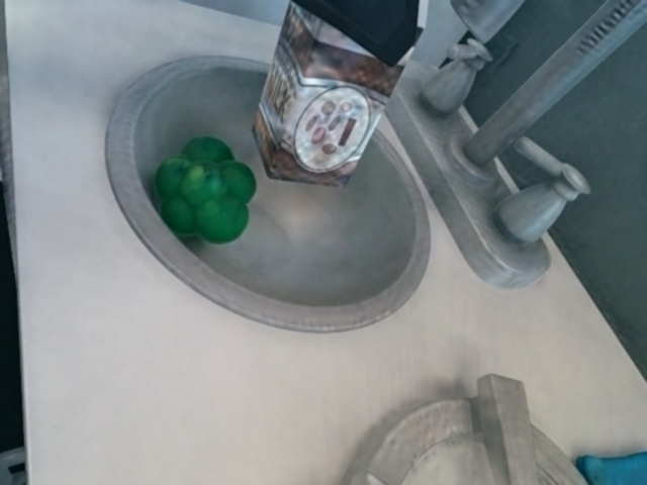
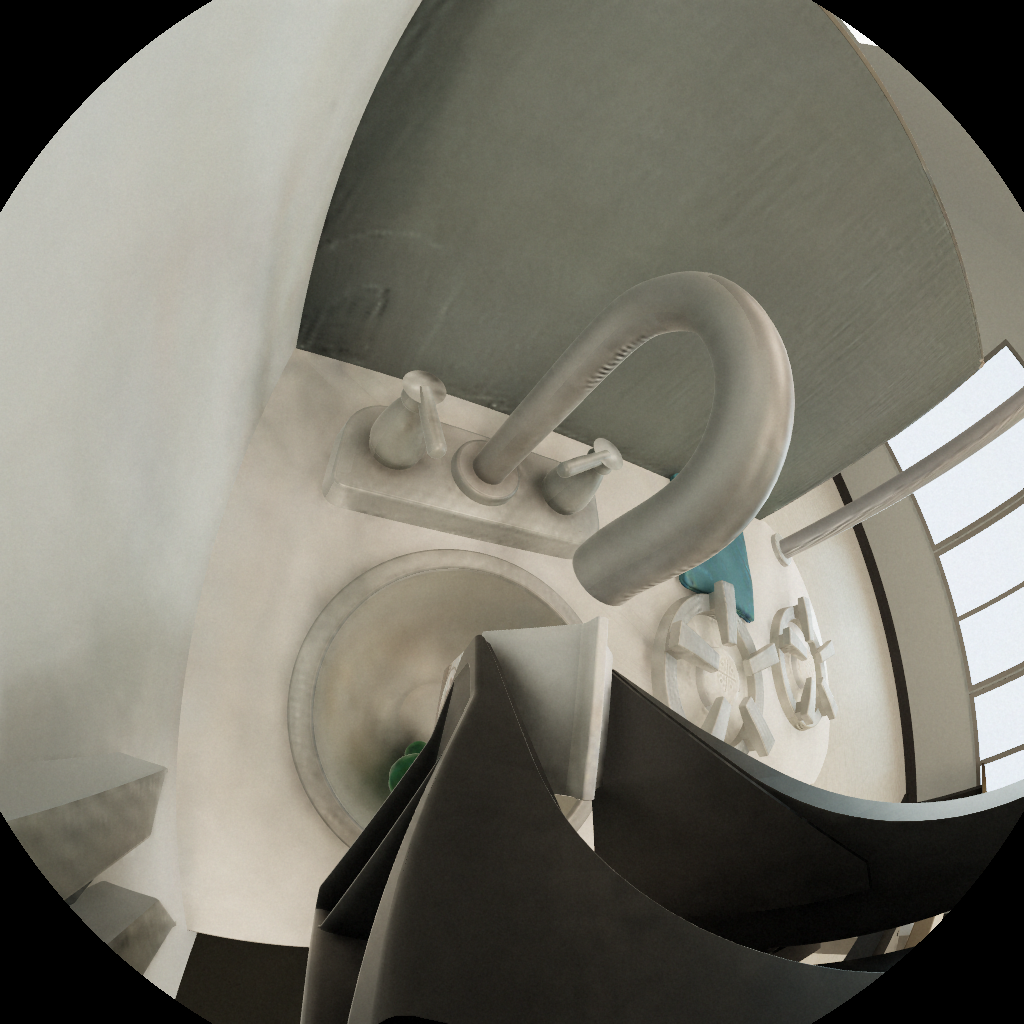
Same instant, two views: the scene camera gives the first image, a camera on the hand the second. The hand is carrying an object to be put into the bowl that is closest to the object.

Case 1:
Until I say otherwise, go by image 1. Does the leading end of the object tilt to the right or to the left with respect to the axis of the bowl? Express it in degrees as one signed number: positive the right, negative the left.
9
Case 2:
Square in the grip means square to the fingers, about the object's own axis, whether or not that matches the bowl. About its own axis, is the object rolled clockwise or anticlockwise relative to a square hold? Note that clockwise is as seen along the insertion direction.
anticlockwise
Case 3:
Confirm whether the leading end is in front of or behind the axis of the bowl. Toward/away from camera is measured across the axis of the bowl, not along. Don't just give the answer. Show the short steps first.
Image 1: leading end at (297,157), bowl at (294,170)
Image 2: leading end at (481,718), bowl at (478,717)
Let g be the gap along the axis, d the offset away from image 1's camera, and s the offset to the right in image 1
s ≈ -1.6 mm
In image 1 it looks 5.6 mm out along the axis: 0.76 g + 0.65 d = 5.6
In image 2 it looks 1.2 mm out along the axis: 0.42 g - 0.64 d + 0.64 s = 1.2
Solving: g = 6.6 mm, d = 0.9 mm
Answer: behind
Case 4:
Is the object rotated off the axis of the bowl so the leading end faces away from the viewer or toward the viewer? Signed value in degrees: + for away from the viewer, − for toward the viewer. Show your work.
If it were straight, the object would be seen about 51° from end-on
It's seen about 61° from end-on
Its rear end leans 61 - 51 = 10° away from the viewer, so its leading end points toward the viewer
Answer: -10
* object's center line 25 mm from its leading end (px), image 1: (316,109)
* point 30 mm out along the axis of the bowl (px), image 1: (322,123)
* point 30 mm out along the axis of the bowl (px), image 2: (513,714)
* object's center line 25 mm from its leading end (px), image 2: (497,717)
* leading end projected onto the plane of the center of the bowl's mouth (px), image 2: (475,718)
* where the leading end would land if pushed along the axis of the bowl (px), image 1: (292,167)
